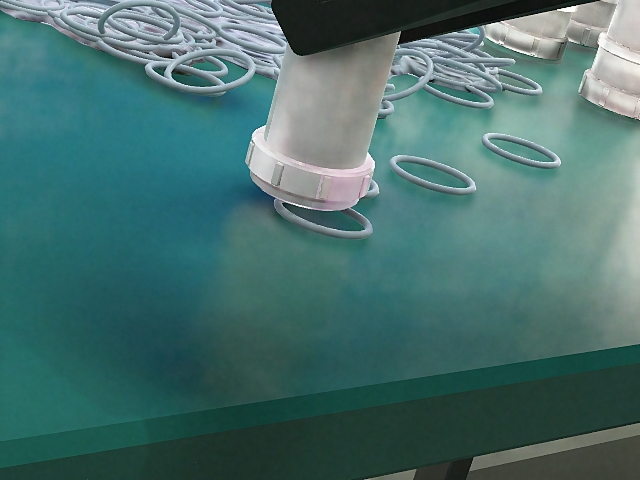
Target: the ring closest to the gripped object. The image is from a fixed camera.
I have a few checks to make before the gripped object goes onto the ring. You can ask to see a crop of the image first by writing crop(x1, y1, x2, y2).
crop(180, 0, 460, 280)
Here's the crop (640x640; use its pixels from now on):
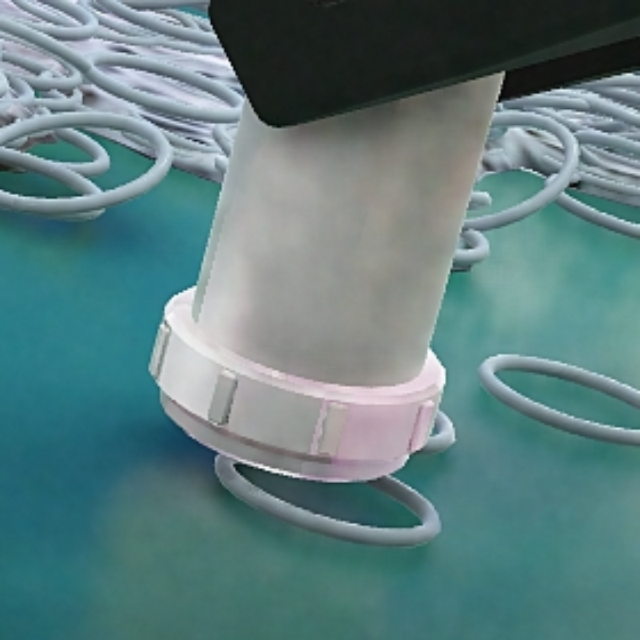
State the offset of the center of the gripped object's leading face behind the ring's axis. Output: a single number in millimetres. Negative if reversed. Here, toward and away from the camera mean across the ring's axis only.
5.3
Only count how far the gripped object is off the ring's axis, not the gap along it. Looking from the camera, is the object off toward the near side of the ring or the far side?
Far side
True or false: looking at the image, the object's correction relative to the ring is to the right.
True
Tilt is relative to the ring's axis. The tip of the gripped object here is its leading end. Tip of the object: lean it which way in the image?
Left
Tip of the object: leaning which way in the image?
Right
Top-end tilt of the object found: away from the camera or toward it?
The top end is tilted 4° toward the camera.
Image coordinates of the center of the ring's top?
[330, 486]
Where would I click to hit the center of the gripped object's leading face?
[282, 429]
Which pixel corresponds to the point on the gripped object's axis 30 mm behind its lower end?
[354, 161]
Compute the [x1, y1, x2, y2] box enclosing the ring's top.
[216, 439, 443, 535]
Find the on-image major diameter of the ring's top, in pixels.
236 px
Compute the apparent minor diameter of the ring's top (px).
67 px
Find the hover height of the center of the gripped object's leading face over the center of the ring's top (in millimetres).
2.8 mm
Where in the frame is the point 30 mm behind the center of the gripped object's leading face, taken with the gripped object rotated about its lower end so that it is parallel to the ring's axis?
[366, 159]
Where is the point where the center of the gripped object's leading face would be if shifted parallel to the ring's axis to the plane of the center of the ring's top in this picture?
[275, 454]
